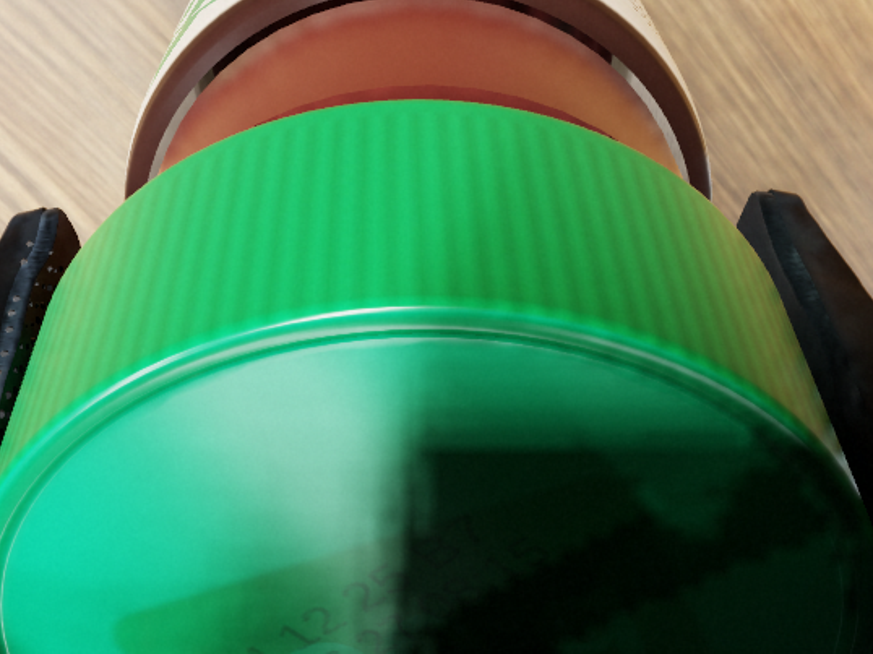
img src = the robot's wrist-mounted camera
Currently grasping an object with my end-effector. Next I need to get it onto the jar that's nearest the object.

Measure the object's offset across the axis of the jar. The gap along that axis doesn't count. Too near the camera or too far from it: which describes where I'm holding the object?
Too far from it.
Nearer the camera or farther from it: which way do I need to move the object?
Nearer the camera.
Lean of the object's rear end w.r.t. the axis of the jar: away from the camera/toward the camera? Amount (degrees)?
away, 4 deg
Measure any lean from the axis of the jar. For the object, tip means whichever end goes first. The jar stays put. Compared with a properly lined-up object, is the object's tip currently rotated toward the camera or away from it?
The tip is rotated 4° toward the camera.
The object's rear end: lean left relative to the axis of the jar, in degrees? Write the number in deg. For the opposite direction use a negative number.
0
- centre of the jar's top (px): (420, 366)
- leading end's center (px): (412, 425)
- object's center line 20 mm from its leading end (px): (417, 612)
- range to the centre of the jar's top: 11.6 cm
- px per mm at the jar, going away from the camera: 8.4
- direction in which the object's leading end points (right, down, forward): [0.01, -0.55, 0.84]
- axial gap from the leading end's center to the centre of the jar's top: 8 mm
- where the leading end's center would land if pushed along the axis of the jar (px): (411, 372)
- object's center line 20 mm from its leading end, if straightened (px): (416, 599)
